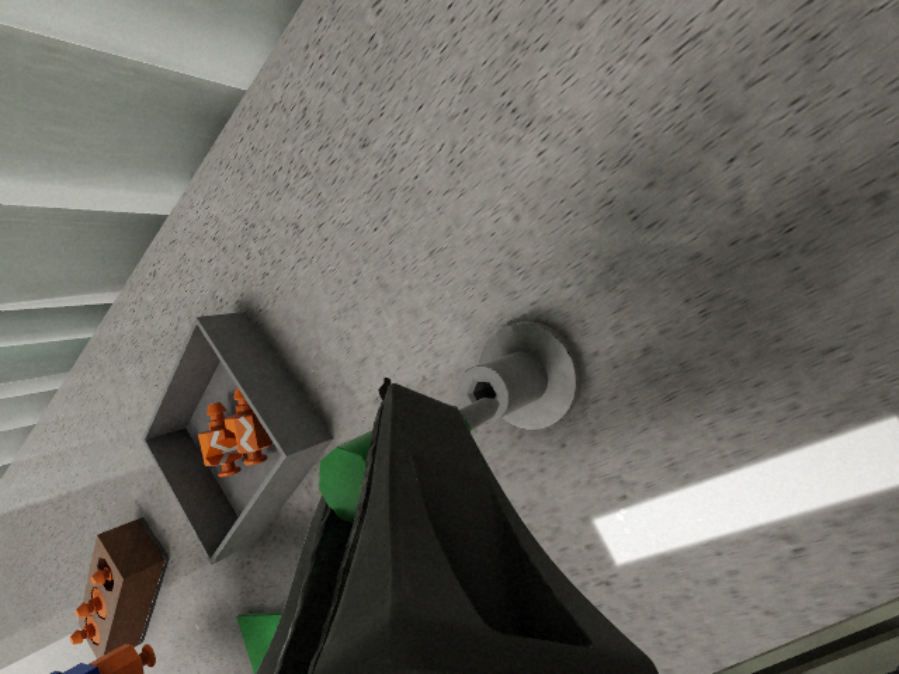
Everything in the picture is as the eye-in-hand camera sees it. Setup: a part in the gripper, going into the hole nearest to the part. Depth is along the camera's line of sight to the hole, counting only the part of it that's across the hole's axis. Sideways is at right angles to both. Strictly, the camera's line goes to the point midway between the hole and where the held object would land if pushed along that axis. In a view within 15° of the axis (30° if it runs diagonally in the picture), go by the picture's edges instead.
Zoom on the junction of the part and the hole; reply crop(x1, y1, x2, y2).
crop(400, 310, 590, 500)
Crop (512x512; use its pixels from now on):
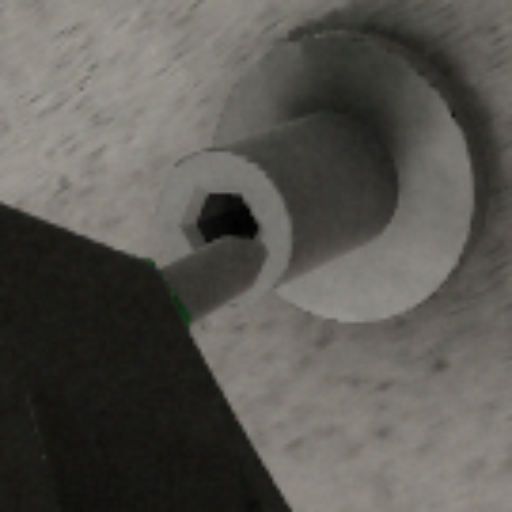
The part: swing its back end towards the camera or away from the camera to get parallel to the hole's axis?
away
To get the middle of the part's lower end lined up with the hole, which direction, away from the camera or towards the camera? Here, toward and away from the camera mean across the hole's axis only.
away
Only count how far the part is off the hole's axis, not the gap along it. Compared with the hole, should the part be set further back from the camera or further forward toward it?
Further back
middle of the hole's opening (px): (221, 227)
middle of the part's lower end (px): (257, 251)
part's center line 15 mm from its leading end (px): (198, 284)
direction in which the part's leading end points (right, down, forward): [0.50, -0.14, 0.85]
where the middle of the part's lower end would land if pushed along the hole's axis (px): (333, 216)
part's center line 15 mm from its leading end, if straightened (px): (189, 282)
